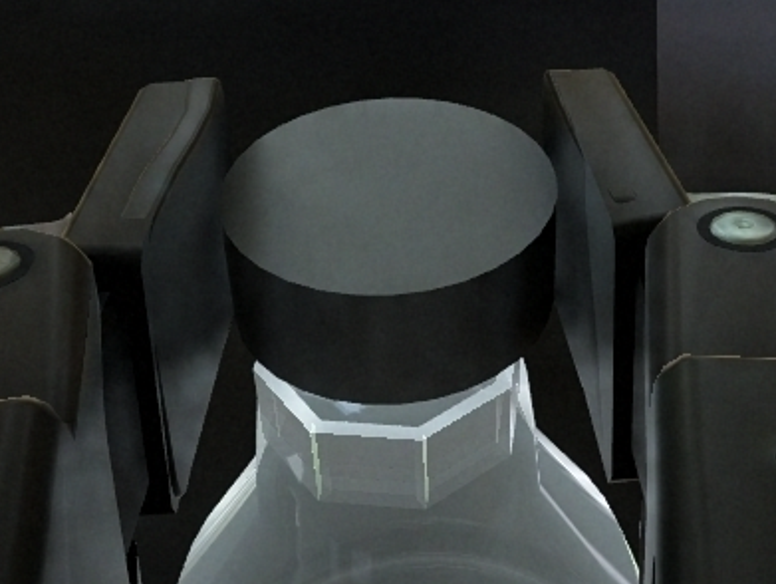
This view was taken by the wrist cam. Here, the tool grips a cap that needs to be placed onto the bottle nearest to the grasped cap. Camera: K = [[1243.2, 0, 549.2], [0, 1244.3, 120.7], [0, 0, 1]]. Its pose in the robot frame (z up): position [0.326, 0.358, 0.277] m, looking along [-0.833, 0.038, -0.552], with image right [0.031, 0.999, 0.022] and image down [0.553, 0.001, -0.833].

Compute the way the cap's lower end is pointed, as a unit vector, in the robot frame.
[0.02, 0.00, -1.00]
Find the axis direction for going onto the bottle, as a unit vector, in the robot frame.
[0.00, 0.00, -1.00]
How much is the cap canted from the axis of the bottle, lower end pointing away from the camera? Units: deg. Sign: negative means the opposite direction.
-1
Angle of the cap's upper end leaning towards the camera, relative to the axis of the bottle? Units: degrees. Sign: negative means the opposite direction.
-1
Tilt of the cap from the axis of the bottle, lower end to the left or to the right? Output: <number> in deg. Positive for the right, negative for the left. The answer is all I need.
0
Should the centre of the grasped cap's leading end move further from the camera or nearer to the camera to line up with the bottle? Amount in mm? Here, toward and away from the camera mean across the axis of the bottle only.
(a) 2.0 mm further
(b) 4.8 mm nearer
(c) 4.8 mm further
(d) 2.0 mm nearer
b
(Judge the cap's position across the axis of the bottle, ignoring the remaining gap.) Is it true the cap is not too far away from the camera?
No
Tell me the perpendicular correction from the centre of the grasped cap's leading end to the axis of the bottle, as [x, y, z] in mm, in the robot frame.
[4.8, -0.2, 0.0]
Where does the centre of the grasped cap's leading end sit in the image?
(396, 289)
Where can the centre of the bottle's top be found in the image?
(391, 340)
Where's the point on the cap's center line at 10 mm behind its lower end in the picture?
(391, 203)
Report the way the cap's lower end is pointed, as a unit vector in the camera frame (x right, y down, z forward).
[-0.02, 0.84, 0.54]
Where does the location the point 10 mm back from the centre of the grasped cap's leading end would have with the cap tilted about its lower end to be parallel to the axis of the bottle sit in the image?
(391, 204)
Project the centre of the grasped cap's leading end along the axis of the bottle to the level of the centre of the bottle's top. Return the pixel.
(397, 304)
